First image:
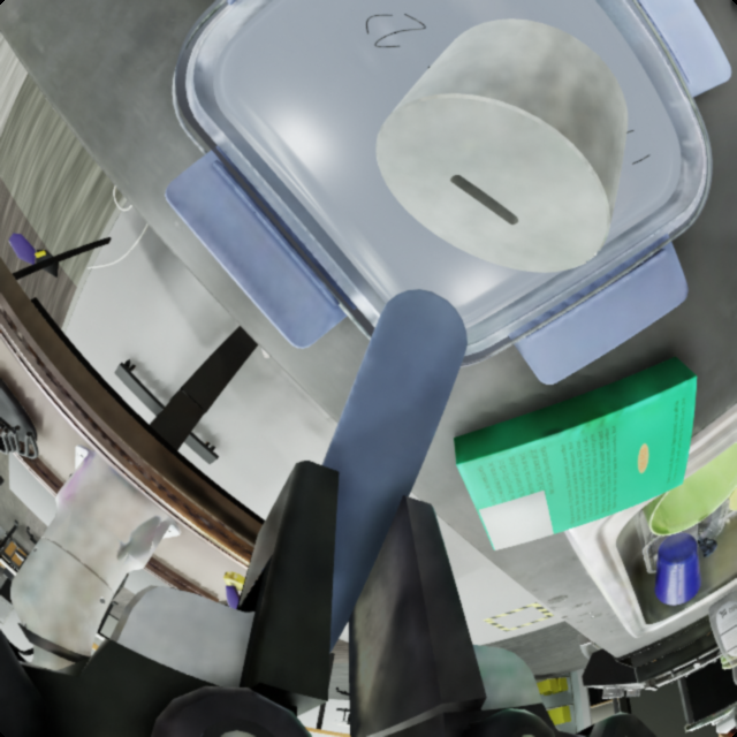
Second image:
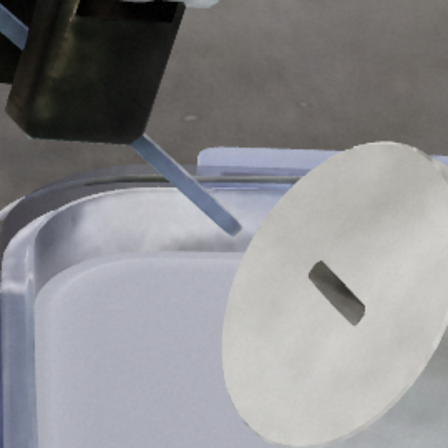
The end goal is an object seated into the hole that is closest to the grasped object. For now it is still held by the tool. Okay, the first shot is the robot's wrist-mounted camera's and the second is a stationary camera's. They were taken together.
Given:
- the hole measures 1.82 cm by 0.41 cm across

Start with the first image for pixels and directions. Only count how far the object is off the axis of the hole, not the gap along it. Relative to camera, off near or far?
Near
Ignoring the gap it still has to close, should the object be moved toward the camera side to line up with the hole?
No
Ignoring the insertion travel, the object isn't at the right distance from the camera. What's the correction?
Move it farther from the camera.
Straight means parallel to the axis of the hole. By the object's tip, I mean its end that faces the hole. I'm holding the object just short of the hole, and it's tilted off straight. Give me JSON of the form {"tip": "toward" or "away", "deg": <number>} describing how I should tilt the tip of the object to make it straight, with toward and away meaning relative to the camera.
{"tip": "toward", "deg": 9}
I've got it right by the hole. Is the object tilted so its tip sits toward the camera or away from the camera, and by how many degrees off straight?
Tip away from the camera, 9°
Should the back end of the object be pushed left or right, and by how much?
Left, 6°
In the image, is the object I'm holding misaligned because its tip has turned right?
No
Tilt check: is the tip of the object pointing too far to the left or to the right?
left
